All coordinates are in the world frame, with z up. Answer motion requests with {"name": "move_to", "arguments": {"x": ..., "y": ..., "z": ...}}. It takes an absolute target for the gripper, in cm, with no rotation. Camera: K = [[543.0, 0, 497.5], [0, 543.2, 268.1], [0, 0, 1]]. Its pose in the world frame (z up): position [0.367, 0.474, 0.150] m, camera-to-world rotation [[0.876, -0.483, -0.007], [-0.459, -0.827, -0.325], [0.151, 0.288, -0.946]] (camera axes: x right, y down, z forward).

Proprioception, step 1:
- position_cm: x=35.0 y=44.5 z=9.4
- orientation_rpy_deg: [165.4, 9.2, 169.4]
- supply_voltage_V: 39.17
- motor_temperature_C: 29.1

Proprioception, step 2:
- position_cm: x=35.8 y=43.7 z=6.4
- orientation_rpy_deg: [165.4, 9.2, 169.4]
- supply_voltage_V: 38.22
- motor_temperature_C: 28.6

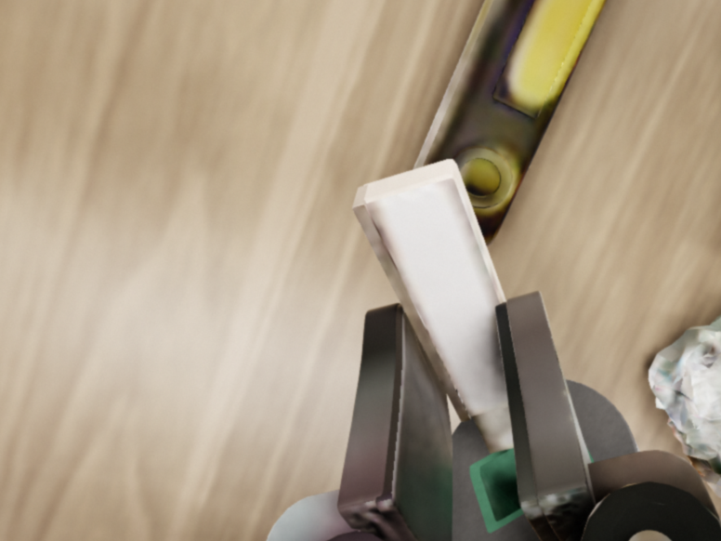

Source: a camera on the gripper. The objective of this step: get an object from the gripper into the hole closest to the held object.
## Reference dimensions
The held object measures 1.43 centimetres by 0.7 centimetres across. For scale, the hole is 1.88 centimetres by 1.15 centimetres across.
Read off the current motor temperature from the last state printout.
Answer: 28.6 C

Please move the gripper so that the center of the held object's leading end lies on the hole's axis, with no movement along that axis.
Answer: {"name": "move_to", "arguments": {"x": 35.8, "y": 43.4, "z": 7.0}}
